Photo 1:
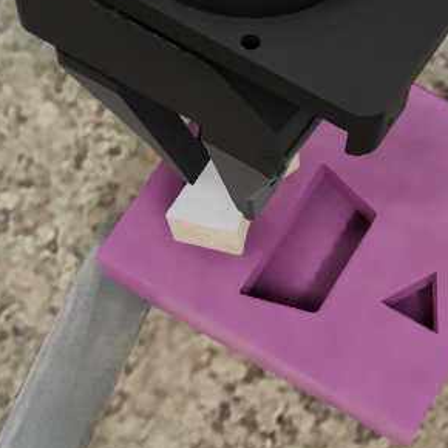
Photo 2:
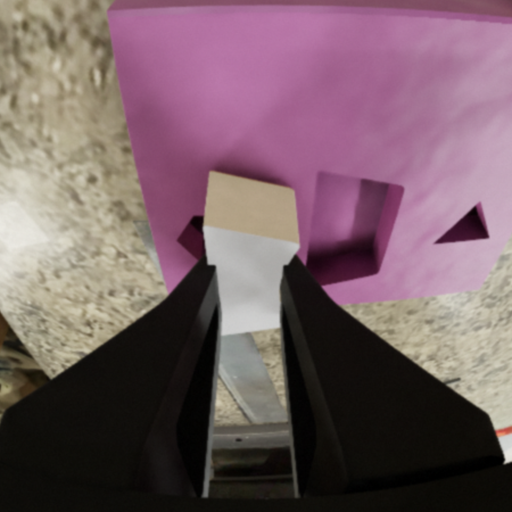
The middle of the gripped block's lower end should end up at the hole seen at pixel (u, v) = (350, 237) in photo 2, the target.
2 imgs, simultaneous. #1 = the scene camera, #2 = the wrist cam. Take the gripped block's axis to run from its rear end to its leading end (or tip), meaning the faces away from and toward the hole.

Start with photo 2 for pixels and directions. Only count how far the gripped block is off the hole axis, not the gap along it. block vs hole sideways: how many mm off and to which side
27.1 mm, left
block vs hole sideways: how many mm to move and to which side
27.1 mm, right
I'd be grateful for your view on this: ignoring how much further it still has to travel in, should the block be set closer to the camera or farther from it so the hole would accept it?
farther
